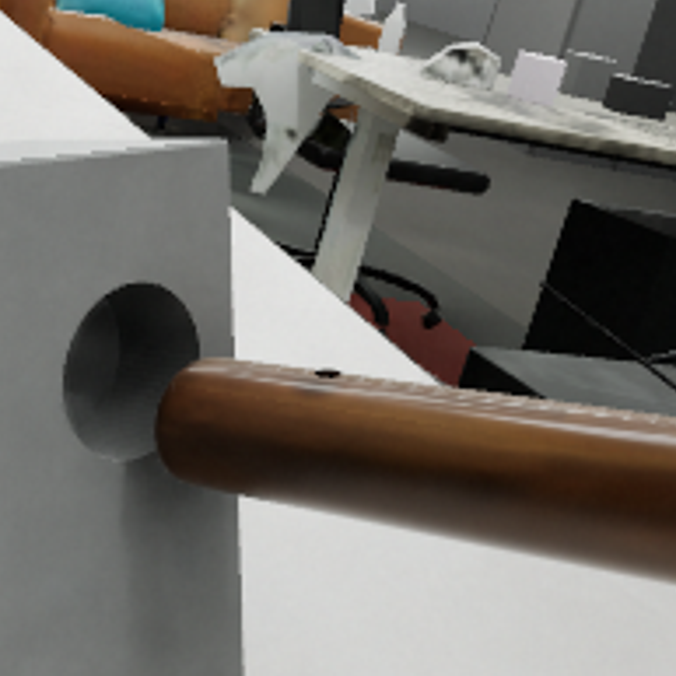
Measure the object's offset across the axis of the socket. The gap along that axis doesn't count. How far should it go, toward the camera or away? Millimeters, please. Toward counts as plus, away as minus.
+7 mm
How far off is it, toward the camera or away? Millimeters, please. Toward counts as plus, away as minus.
-7 mm
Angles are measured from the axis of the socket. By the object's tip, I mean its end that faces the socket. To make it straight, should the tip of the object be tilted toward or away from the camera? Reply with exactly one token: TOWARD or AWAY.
AWAY
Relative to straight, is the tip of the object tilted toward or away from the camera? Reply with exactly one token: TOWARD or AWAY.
TOWARD
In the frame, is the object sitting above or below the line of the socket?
Below
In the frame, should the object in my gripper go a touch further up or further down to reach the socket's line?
up
